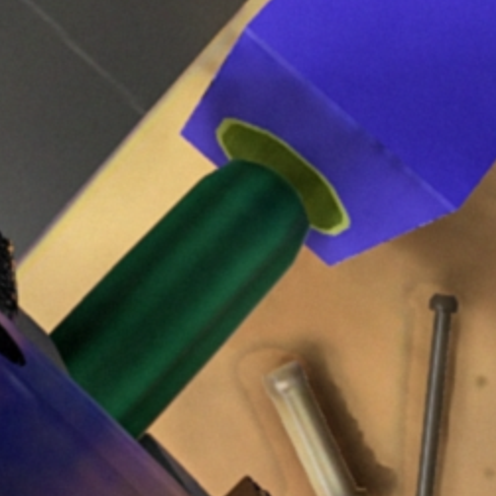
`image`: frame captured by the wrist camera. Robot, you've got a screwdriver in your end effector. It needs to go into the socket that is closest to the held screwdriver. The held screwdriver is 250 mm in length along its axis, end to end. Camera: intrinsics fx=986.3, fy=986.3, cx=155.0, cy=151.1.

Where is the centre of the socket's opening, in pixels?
[280, 177]
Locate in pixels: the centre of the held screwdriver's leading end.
[281, 183]
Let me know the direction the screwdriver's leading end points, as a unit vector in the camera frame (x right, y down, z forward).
[0.69, -0.70, 0.18]
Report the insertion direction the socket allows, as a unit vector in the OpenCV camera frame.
[0.65, -0.71, 0.28]
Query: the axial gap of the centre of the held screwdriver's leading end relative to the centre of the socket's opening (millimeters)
1.3 mm
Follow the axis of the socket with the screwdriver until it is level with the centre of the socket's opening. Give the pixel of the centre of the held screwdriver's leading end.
[285, 178]
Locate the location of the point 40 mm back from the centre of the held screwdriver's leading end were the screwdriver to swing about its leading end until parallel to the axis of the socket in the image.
[136, 352]
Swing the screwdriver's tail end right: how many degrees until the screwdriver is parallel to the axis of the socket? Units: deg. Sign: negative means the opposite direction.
2
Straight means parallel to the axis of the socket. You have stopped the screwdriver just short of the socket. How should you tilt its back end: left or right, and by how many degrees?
Right, 2°
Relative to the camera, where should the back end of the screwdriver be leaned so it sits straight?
Toward the camera
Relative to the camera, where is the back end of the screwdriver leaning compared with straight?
Away from the camera
